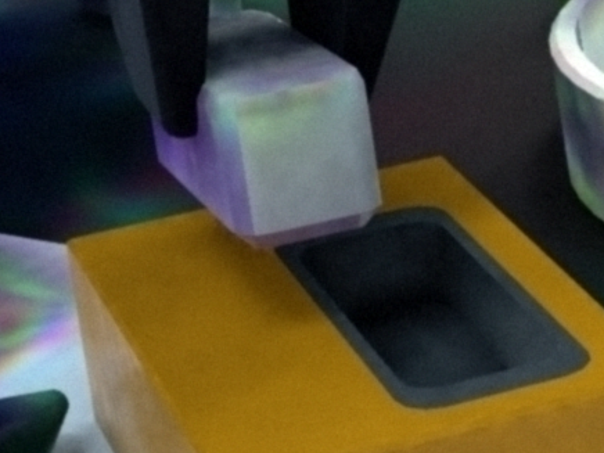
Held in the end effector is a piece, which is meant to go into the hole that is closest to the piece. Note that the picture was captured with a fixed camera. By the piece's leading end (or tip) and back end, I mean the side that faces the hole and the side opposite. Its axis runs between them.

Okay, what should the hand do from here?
Tilt the piece's back end 6° toward the camera, pivoting on its leading end. Shift the piece 14 mm right and 11 mm toward the camera. Then slide it straight in.

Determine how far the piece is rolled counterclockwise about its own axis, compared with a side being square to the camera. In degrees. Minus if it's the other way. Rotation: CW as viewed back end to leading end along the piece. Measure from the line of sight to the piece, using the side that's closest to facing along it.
13

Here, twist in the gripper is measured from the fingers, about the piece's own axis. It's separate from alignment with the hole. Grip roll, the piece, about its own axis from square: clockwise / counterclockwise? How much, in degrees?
Clockwise, 1°

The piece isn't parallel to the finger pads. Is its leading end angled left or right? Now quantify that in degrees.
Right, 4°

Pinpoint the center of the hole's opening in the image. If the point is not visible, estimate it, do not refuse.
(423, 299)

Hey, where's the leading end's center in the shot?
(268, 197)

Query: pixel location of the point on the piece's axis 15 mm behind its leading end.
(245, 56)

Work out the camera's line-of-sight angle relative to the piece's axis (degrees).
74°

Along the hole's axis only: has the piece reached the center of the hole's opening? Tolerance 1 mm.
No

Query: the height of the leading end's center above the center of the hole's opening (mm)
8 mm

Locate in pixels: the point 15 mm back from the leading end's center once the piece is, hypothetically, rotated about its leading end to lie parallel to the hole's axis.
(249, 60)

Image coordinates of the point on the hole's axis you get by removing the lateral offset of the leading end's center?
(414, 222)

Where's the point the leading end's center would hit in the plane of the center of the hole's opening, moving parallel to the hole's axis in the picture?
(278, 272)
